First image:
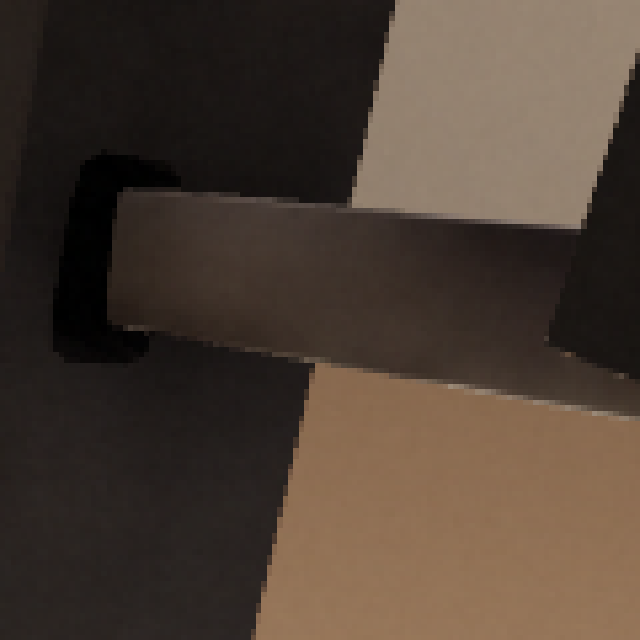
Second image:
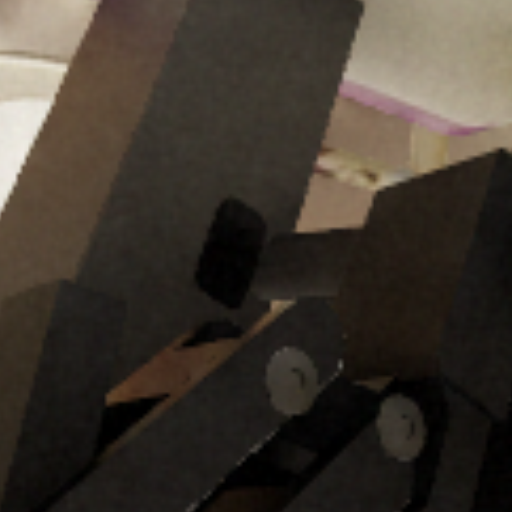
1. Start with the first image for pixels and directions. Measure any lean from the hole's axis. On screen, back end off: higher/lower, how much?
Higher, 10°
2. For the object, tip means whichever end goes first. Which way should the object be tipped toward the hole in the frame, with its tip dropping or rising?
rising
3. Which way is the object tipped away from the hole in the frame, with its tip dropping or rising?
dropping
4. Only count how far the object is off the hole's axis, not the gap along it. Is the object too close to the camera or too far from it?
Too close
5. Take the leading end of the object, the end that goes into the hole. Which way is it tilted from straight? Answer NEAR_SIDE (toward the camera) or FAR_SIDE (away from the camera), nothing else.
NEAR_SIDE
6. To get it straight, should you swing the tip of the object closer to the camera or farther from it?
farther
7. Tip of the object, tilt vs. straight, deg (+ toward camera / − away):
3°
